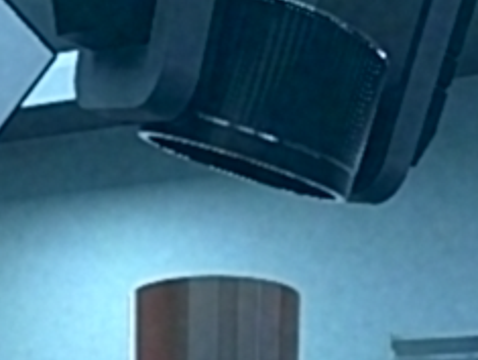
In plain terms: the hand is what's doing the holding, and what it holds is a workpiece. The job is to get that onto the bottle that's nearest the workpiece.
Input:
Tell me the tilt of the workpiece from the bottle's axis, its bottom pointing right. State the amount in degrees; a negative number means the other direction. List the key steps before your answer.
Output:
Bottom at [242, 169]
10 mm back along its center line: [265, 87]
If it were straight, that would be at [243, 90]
The difference has a component of 20.8 px right
At about 7.45 px/mm, that's 20.8 / 7.45 = 2.8 mm
Its rear end leans asin(2.8 / 10) = 16° that way, so its bottom points left
=> -16
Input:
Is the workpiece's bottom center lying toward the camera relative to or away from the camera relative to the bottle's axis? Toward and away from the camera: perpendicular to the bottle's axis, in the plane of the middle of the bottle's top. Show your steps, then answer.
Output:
Bottom at [242, 169], bottle at [214, 298]
Gap along the axis ≈ 15.6 mm
Pushed straight on, it lands at [240, 287]
Its miss has a component of 10.8 px toward the camera
Scale that way ≈ 1.82 px/mm
Offset = 10.8 / 1.82 = 5.9 mm
=> Toward
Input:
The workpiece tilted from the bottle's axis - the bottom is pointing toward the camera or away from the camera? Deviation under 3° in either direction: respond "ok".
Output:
Away
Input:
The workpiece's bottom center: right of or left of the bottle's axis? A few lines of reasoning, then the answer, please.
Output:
Bottom at [242, 169], bottle at [214, 298]
Gap along the axis ≈ 15.6 mm
Pushed straight on, it lands at [240, 287]
Its miss has a component of 25.9 px right
Scale that way ≈ 6.98 px/mm
Offset = 25.9 / 6.98 = 3.7 mm
=> Right
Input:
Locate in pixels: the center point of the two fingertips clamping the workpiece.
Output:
[252, 101]
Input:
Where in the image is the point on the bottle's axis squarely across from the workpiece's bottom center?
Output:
[216, 185]
